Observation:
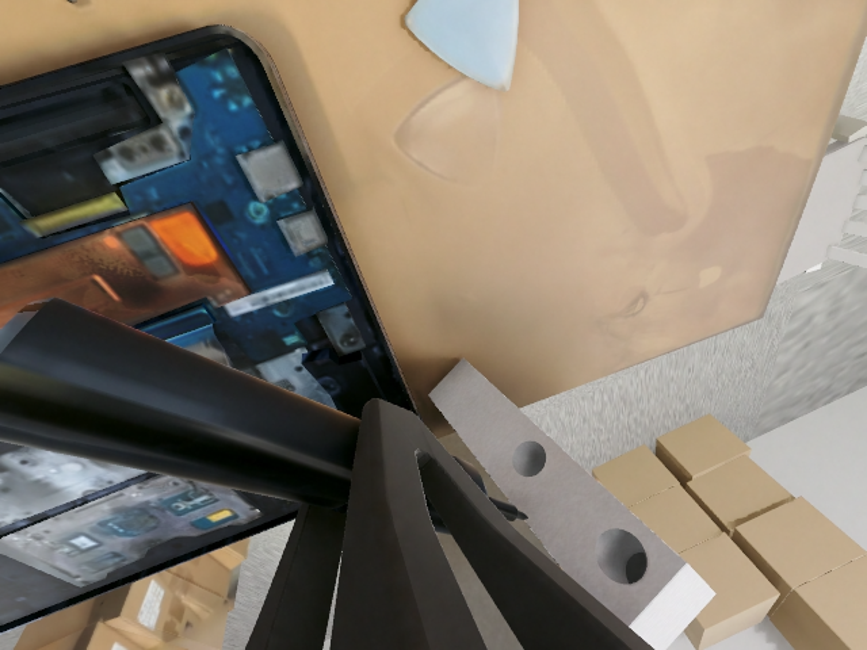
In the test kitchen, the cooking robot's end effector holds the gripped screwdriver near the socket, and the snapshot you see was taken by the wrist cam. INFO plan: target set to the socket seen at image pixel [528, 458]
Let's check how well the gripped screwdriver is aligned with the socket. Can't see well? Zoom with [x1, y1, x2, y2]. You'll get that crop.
[430, 370, 710, 650]
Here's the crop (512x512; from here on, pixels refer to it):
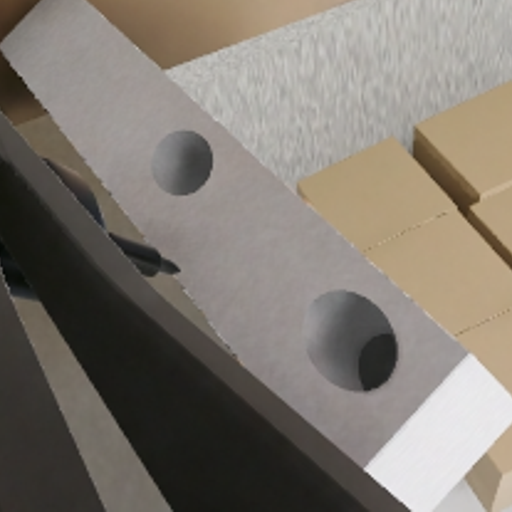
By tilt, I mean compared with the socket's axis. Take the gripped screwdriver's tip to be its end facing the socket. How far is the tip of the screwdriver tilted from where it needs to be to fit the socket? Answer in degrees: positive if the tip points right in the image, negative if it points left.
+6°
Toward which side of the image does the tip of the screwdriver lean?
Right
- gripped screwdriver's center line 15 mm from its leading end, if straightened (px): [139, 245]
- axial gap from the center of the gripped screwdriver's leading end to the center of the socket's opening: 3.9 mm
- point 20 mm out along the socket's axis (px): [135, 123]
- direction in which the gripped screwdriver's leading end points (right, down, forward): [0.66, 0.47, 0.59]
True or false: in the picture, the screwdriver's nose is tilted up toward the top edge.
True
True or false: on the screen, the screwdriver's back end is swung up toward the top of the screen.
False
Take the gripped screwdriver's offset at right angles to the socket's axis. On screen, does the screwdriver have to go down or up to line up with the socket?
Up
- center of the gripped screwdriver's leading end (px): [178, 270]
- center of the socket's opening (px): [181, 162]
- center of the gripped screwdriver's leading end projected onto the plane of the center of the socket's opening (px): [187, 276]
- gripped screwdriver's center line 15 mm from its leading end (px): [133, 256]
